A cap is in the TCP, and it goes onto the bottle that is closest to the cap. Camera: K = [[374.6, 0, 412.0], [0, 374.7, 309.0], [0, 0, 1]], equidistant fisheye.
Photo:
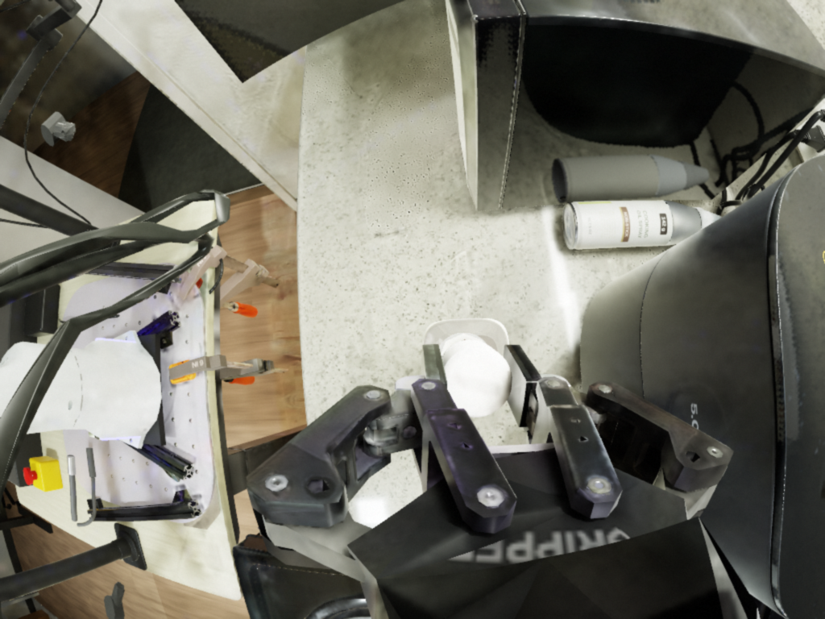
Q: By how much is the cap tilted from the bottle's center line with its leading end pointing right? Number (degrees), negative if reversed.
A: -8
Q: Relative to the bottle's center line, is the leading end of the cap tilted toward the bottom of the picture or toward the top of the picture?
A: Up
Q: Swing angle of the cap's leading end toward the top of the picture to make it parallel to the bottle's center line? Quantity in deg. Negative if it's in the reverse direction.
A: -10
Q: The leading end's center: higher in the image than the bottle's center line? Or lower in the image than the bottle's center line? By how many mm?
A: Lower, 6.9 mm
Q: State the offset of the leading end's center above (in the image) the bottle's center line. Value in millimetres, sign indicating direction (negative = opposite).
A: -6.9
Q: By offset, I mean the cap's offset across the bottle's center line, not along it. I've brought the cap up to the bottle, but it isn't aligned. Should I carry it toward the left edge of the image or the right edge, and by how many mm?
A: The left edge, 2.8 mm
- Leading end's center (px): (470, 372)
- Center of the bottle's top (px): (464, 358)
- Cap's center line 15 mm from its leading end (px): (474, 378)
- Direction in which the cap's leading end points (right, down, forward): [0.01, -0.01, 1.00]
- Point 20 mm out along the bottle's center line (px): (463, 357)
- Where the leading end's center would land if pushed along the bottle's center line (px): (470, 372)
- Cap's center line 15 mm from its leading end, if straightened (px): (469, 372)
